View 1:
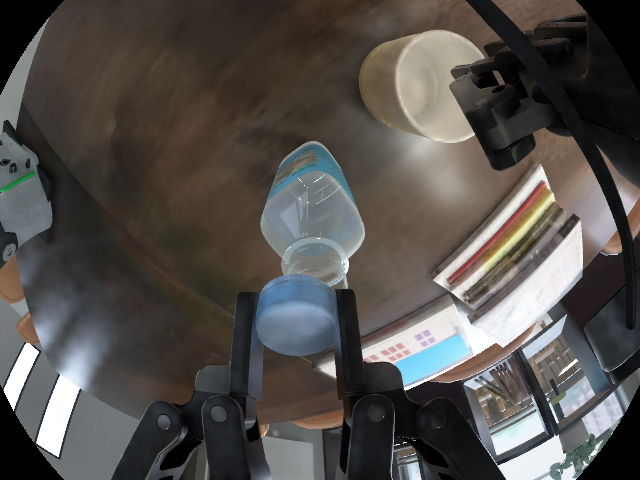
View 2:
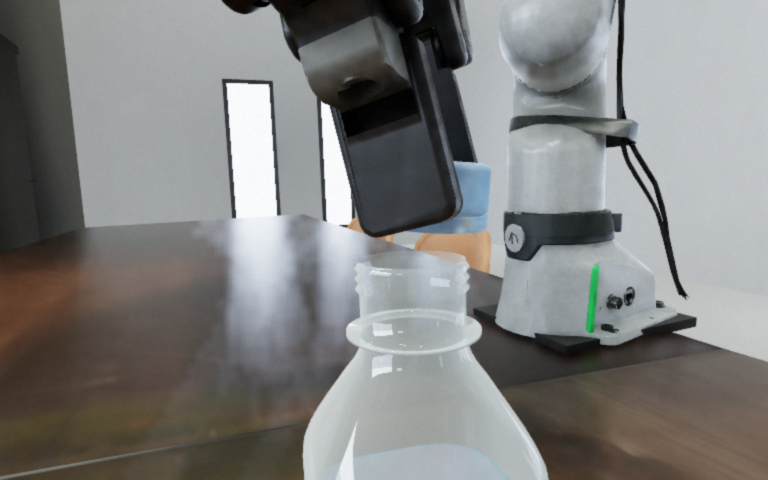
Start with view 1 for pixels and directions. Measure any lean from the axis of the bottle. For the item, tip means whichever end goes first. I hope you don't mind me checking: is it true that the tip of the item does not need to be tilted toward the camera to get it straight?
No

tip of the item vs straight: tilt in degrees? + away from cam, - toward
+6°

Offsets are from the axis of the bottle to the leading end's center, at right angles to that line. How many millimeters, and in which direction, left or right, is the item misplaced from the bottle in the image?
7.9 mm, left

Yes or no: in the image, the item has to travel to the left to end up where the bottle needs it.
No
